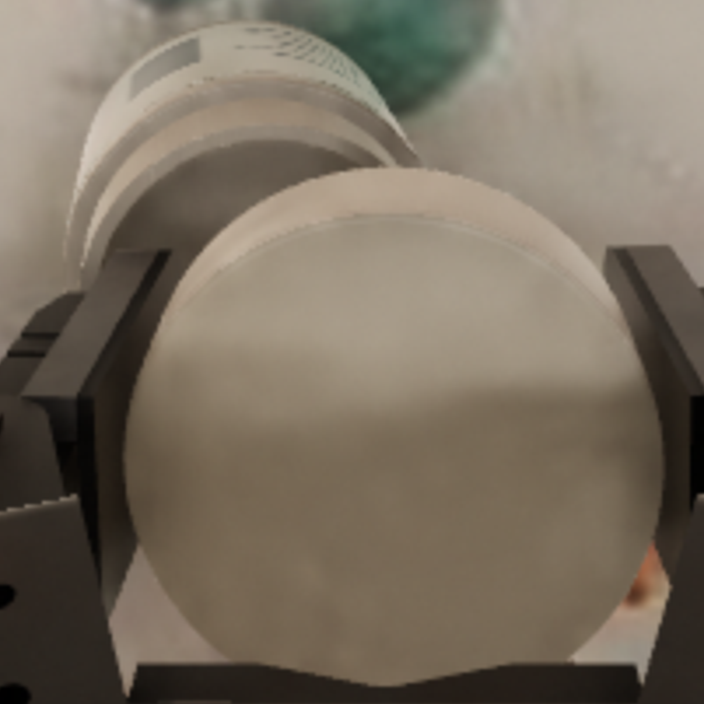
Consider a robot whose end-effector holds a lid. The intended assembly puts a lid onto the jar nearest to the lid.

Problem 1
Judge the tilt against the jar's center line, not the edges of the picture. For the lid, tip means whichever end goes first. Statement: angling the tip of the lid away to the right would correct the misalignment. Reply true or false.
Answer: false

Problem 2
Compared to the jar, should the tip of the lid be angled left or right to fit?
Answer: Left.

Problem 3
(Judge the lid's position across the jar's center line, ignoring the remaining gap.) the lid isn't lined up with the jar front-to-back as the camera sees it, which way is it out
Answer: back, away from the camera

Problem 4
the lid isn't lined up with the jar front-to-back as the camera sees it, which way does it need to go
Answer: forward, toward the camera

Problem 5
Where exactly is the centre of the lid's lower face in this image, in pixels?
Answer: [393, 405]

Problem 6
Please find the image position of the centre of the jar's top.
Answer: [264, 303]

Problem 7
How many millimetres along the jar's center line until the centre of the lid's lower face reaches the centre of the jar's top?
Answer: 19.4 mm

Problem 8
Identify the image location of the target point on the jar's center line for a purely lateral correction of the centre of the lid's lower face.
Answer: [278, 383]

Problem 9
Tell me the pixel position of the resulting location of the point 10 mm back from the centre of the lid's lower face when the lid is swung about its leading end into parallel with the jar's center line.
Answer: [410, 457]

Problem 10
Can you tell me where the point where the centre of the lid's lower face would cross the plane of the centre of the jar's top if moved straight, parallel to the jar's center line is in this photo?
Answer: [365, 323]
